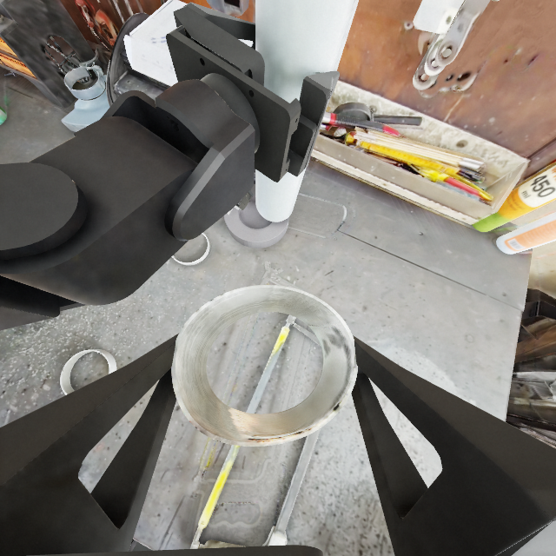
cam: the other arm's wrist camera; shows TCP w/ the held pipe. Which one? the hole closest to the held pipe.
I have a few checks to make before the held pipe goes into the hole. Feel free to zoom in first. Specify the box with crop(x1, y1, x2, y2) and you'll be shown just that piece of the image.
crop(180, 0, 430, 250)
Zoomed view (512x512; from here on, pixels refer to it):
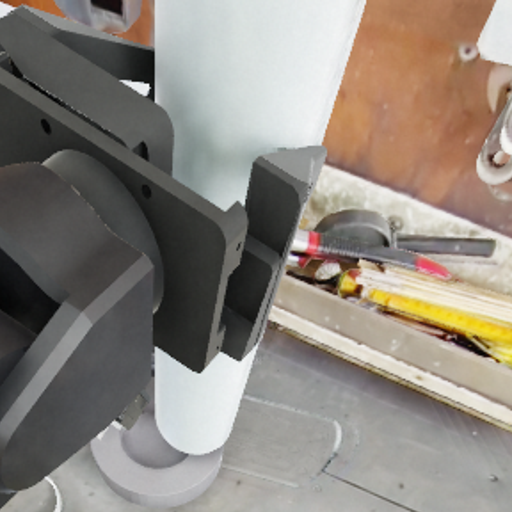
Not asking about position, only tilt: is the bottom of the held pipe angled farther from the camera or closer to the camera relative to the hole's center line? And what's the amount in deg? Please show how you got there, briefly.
Bottom at (194, 418)
50 mm back along its center line: (199, 386)
If it were straight, that would be at (196, 383)
The difference has a component of 2.1 px closer to the camera
At about 1.01 px/mm, that's 2.1 / 1.01 = 2.1 mm
Its top leans asin(2.1 / 50) = 2° that way, so its bottom points farther from the camera
So: Farther, 2°
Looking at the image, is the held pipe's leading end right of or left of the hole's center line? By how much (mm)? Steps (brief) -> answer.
Bottom at (194, 418), hole at (158, 433)
Gap along the axis ≈ 8.5 mm
Pushed straight in, it lands at (193, 423)
Its miss has a component of 35.9 px right
Scale that way ≈ 1.03 px/mm
Offset = 35.9 / 1.03 = 34.9 mm
So: Right, 34.9 mm
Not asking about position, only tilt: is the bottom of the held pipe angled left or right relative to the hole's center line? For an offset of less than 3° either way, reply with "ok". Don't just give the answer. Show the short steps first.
Bottom at (194, 418)
50 mm back along its center line: (199, 386)
If it were straight, that would be at (196, 383)
The difference has a component of 2.4 px right
At about 1.18 px/mm, that's 2.4 / 1.18 = 2.0 mm
Its top leans asin(2.0 / 50) = 2° that way, so its bottom points left
So: ok
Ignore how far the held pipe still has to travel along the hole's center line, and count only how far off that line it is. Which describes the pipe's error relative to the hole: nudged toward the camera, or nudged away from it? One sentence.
It's nudged away from the camera.
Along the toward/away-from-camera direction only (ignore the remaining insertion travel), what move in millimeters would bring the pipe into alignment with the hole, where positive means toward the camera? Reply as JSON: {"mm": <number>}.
{"mm": 11.4}
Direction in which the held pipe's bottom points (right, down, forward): [-0.10, 0.22, 0.97]
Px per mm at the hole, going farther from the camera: 0.9
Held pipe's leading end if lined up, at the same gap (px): (157, 428)
